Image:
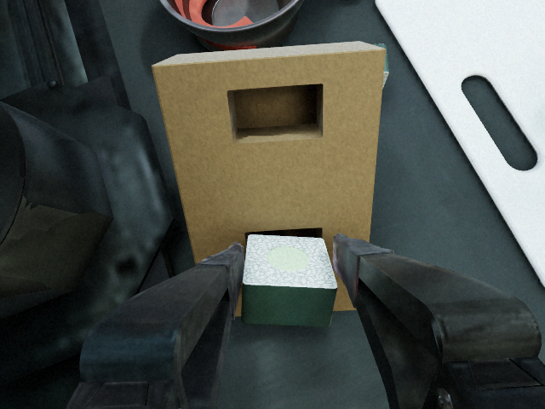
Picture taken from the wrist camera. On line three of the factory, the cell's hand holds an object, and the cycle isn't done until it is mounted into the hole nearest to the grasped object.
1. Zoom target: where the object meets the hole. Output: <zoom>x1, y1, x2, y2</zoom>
<zoom>210, 190, 370, 350</zoom>
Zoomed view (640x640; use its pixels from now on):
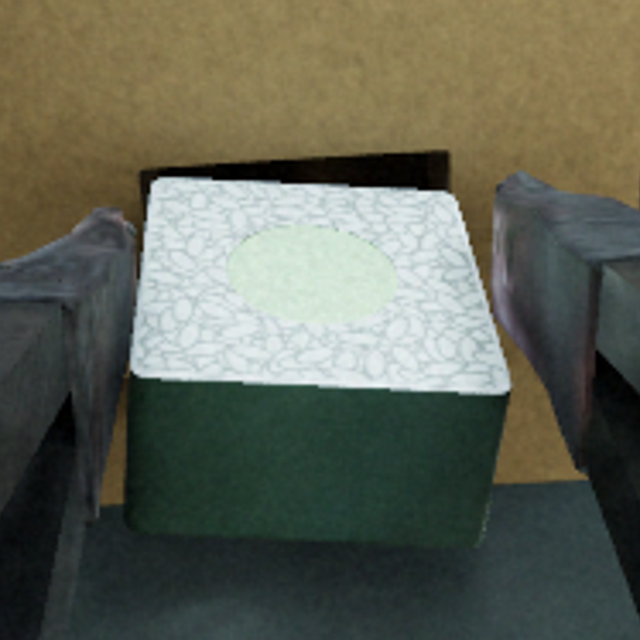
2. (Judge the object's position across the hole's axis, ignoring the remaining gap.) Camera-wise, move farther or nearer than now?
Nearer
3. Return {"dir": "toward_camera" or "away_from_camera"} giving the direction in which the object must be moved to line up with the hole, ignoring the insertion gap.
{"dir": "toward_camera"}
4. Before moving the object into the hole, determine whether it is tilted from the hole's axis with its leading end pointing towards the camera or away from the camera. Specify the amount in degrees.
3° away
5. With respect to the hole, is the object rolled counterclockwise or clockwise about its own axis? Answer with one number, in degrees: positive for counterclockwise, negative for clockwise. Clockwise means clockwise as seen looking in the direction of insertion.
-8
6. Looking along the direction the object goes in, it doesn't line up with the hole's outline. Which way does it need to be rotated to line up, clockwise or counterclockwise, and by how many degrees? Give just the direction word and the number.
counterclockwise 8
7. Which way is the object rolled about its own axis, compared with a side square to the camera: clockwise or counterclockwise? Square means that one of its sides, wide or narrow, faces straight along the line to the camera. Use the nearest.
clockwise
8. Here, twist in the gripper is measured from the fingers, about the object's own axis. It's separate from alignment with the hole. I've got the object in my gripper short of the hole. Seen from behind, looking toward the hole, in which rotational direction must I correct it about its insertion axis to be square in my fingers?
Counter-clockwise
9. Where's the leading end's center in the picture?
(296, 255)
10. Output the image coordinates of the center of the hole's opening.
(297, 232)
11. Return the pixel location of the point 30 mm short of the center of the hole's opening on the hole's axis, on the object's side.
(309, 401)
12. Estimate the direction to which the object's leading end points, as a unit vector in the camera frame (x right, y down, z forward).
[-0.01, -0.44, 0.90]
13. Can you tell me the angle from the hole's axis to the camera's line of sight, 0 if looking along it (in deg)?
36
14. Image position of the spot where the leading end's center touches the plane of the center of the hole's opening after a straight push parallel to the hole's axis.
(296, 242)
